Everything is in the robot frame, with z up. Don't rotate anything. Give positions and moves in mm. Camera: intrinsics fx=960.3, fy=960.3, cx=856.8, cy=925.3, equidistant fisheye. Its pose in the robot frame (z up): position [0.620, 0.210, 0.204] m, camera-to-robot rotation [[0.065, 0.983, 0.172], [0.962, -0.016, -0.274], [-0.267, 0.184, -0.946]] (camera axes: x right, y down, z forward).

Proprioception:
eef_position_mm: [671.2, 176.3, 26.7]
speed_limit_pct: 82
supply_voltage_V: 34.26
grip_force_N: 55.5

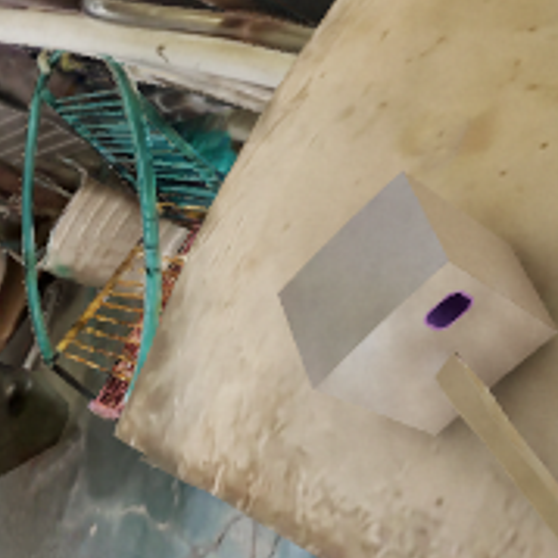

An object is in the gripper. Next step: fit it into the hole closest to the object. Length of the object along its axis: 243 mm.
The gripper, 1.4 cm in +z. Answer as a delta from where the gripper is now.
[0.0, 0.0, 14.0]
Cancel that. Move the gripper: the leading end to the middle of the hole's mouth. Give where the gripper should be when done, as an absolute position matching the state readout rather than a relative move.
[655.6, 175.5, 25.2]
